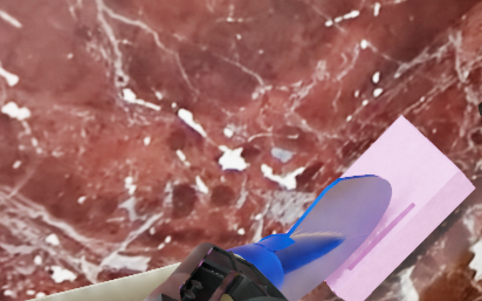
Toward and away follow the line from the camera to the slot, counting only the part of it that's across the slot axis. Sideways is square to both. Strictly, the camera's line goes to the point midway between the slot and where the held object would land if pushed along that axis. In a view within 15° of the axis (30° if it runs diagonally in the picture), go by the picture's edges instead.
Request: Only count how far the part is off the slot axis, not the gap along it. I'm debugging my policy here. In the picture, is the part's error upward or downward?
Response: Downward
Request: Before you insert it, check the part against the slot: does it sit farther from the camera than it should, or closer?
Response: Closer
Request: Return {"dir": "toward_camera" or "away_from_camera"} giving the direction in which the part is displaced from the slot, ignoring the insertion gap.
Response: {"dir": "toward_camera"}
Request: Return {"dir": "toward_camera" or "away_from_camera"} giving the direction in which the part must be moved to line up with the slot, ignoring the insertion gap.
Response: {"dir": "away_from_camera"}
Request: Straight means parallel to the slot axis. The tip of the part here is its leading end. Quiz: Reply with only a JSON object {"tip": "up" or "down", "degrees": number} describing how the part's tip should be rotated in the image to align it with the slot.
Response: {"tip": "down", "degrees": 15}
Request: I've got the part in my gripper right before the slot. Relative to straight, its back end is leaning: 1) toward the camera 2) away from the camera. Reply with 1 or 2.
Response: 1
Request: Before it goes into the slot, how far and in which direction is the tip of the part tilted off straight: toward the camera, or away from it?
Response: 22° away from the camera
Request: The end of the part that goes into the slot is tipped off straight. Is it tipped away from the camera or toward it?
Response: away
